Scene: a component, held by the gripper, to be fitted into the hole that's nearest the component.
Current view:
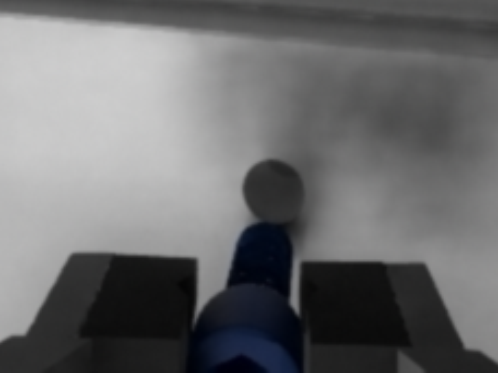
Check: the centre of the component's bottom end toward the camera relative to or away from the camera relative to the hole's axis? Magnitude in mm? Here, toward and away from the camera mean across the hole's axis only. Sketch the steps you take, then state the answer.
Leading end at (264, 250), hole at (273, 191)
Gap along the axis ≈ 1.4 mm
Pushed straight in, it lands at (266, 244)
Its miss has a component of 51.3 px away from the camera
Scale that way ≈ 6.71 px/mm
Offset = 51.3 / 6.71 = 7.6 mm
=> 7.6 mm away

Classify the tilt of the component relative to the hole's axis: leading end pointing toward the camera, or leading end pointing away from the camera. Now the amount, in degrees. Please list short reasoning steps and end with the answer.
Leading end at (264, 250)
20 mm back along its center line: (249, 342)
If it were straight, that would be at (230, 353)
The difference has a component of 18.2 px toward the camera
At about 8.56 px/mm, that's 18.2 / 8.56 = 2.1 mm
Its tail end leans asin(2.1 / 20) = 6° that way, so its leading end points away from the camera
=> 6° away

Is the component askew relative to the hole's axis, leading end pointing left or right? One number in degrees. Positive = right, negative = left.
-5
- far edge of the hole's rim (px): (263, 220)
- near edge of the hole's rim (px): (283, 162)
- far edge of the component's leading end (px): (255, 278)
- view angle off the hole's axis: 29°
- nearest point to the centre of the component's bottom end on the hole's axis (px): (272, 196)
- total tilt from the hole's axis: 8°
